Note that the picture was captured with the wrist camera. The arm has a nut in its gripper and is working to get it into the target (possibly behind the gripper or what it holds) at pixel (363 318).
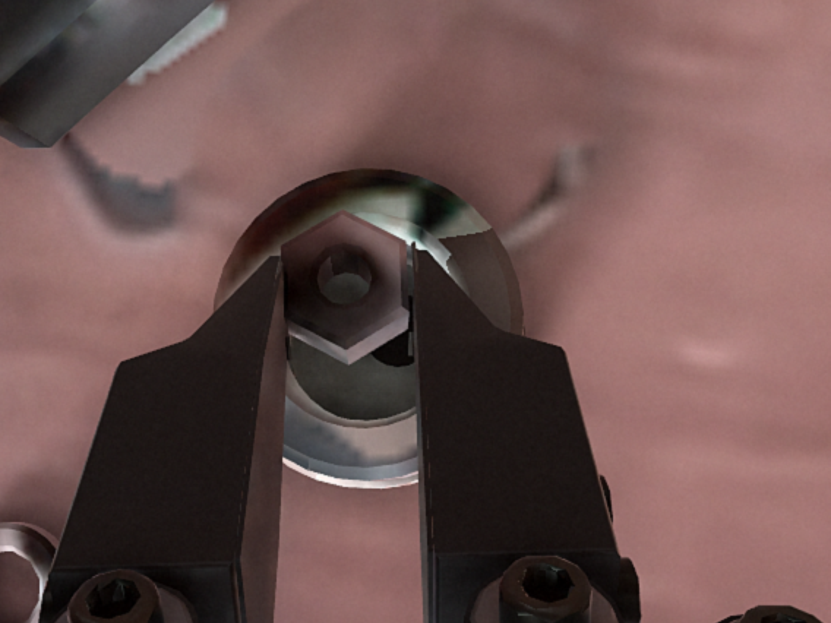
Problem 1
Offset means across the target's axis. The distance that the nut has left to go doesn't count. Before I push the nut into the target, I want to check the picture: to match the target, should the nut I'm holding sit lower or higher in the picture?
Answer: lower

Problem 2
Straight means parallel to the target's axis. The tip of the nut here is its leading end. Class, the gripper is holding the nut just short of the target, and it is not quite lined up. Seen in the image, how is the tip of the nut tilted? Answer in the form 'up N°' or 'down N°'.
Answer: down 5°

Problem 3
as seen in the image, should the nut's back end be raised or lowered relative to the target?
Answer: it should be lowered.

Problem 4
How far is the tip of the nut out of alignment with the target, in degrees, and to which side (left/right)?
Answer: 7 degrees, left

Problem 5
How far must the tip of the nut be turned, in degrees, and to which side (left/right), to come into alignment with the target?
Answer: 7 degrees, right

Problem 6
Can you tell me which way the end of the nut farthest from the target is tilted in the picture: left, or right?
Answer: Right

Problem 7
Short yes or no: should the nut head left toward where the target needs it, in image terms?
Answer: No

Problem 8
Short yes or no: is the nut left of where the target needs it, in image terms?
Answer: Yes

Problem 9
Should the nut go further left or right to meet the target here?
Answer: right
